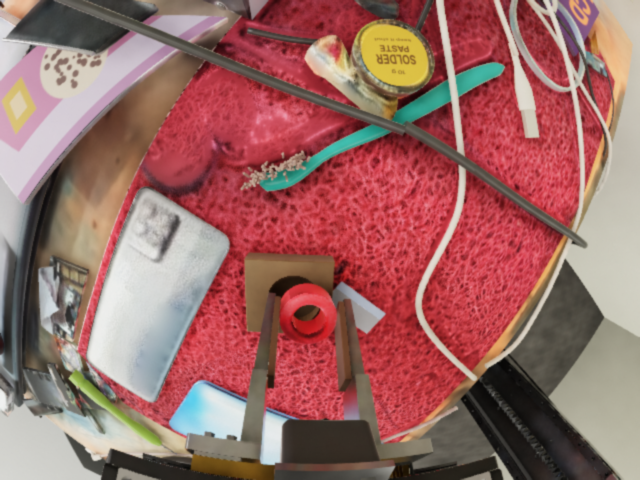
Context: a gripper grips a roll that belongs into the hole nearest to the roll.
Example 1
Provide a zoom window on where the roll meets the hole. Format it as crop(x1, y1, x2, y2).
crop(250, 220, 400, 370)
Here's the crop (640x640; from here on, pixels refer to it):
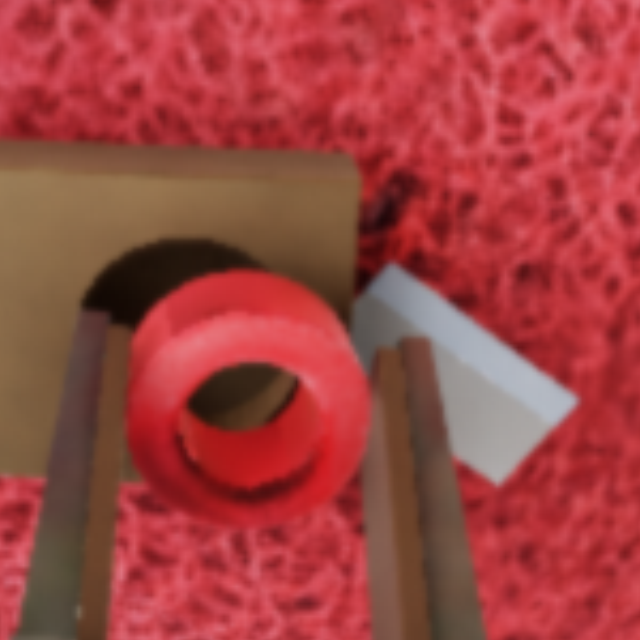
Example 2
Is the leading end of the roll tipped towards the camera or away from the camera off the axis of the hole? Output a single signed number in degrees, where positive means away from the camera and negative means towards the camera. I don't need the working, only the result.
0.9
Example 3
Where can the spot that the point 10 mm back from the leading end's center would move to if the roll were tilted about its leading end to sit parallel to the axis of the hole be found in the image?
(239, 409)
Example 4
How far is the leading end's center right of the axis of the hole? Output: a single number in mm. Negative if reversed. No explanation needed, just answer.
7.1
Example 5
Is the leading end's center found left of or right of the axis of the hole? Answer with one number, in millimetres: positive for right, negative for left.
7.1
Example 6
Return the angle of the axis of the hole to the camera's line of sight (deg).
24.1
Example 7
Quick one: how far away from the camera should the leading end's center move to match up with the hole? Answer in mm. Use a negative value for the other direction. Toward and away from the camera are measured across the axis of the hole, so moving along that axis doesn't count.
-2.0
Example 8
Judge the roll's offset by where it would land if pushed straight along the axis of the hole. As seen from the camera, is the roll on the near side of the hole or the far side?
far
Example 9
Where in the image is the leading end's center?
(238, 375)
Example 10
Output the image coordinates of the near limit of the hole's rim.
(189, 237)
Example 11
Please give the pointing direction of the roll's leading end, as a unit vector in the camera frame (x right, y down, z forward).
[-0.14, -0.20, 0.97]
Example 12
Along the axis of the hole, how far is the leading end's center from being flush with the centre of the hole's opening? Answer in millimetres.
5.1 mm
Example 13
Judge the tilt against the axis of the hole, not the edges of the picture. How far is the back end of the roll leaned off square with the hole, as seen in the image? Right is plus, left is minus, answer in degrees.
4.9°
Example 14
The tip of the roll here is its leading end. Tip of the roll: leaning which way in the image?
Left
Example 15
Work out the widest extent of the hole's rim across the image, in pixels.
229
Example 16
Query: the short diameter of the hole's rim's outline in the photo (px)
207
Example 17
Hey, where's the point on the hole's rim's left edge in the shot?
(73, 342)
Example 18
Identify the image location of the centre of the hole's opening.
(187, 346)
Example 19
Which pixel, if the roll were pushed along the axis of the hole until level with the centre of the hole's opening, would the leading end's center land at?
(238, 360)
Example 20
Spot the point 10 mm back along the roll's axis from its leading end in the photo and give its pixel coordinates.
(246, 408)
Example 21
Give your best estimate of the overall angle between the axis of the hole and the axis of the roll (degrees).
4.9
